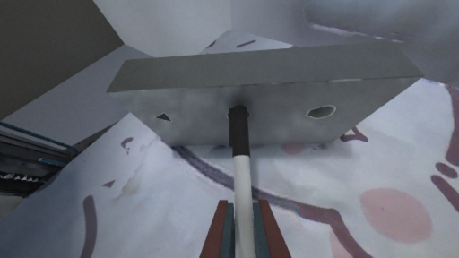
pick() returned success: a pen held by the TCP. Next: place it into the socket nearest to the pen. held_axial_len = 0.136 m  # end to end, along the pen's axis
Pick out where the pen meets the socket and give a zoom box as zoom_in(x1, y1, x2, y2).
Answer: zoom_in(190, 50, 320, 180)
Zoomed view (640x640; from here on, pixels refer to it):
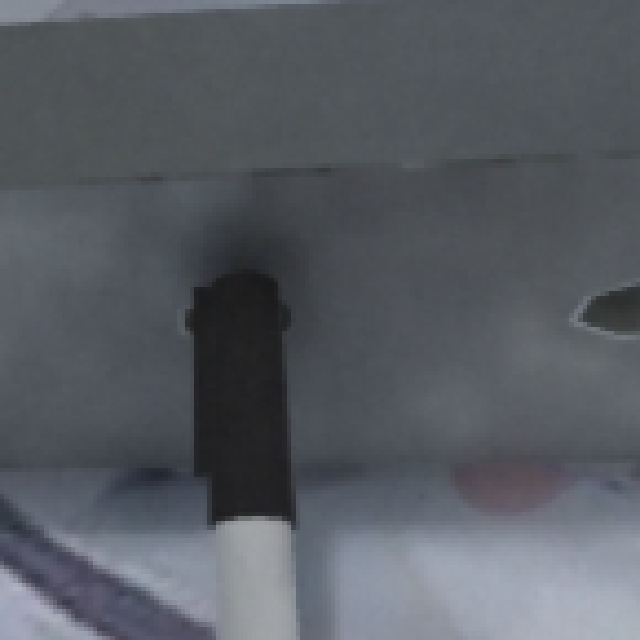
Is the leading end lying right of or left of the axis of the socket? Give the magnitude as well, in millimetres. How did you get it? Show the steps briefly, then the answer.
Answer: Leading end at (236, 286), socket at (238, 320)
Gap along the axis ≈ 1.9 mm
Pushed straight in, it lands at (236, 275)
Its miss has a component of 1.1 px left
Scale that way ≈ 6.69 px/mm
Offset = 1.1 / 6.69 = 0.2 mm
So: left, 0.2 mm
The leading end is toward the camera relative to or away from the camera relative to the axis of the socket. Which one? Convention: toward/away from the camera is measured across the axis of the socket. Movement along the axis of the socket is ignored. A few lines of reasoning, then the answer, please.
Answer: Leading end at (236, 286), socket at (238, 320)
Gap along the axis ≈ 1.9 mm
Pushed straight in, it lands at (236, 275)
Its miss has a component of 44.2 px toward the camera
Scale that way ≈ 4.02 px/mm
Offset = 44.2 / 4.02 = 11.0 mm
So: toward
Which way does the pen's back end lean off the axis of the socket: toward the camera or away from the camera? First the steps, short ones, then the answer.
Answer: Leading end at (236, 286)
30 mm back along its center line: (243, 494)
If it were straight, that would be at (239, 486)
The difference has a component of 9.4 px away from the camera
At about 2.93 px/mm, that's 9.4 / 2.93 = 3.2 mm
Its back end leans asin(3.2 / 30) = 6° that way, so its leading end points toward the camera
So: away
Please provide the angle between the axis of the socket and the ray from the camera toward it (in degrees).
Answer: 55 degrees
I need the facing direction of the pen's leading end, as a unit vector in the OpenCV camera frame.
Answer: [0.00, -0.92, 0.39]
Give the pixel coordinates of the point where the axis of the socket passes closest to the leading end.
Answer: (238, 330)
